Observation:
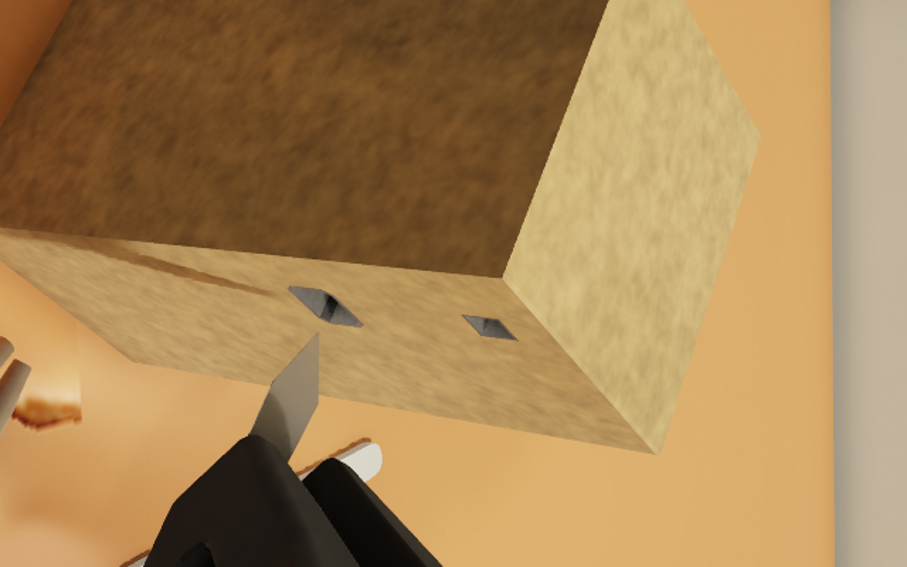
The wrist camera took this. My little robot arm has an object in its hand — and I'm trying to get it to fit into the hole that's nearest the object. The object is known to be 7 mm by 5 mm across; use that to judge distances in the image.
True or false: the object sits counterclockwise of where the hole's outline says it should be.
True.
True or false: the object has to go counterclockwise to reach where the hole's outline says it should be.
False.
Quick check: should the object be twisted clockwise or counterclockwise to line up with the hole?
clockwise
